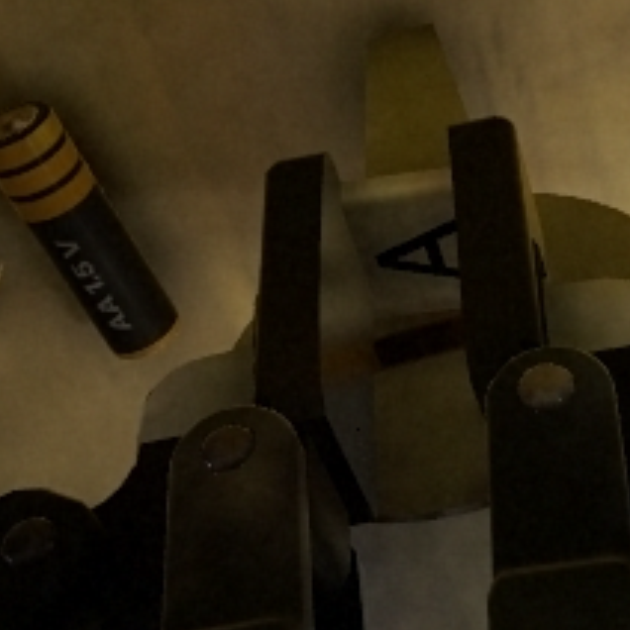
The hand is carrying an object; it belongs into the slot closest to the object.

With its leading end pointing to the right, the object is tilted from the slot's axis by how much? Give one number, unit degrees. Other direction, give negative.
-1.0

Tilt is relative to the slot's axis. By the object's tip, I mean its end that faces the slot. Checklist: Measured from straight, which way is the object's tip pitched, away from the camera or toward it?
The tip is pitched 6.1° away from the camera.

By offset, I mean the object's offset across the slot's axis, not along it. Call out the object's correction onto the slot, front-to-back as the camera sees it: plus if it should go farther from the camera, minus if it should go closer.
-3 mm

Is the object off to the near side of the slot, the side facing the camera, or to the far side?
far

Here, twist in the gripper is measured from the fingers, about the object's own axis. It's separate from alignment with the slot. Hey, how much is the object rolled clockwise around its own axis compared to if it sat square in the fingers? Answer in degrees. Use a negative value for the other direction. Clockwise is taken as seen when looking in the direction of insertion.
6.0

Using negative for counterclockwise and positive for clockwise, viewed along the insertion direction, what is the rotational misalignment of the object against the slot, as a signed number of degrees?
+11.1°

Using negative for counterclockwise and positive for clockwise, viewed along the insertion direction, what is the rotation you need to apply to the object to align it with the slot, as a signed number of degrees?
-11.1°
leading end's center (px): [439, 301]
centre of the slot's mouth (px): [451, 334]
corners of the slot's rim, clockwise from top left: [371, 342], [525, 299], [532, 326], [374, 370]
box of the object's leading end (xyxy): [363, 279, 514, 323]
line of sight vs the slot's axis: 52.5 degrees
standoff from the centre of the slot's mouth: 3 mm
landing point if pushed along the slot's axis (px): [445, 320]
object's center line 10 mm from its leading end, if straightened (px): [417, 238]
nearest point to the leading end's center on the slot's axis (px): [444, 315]
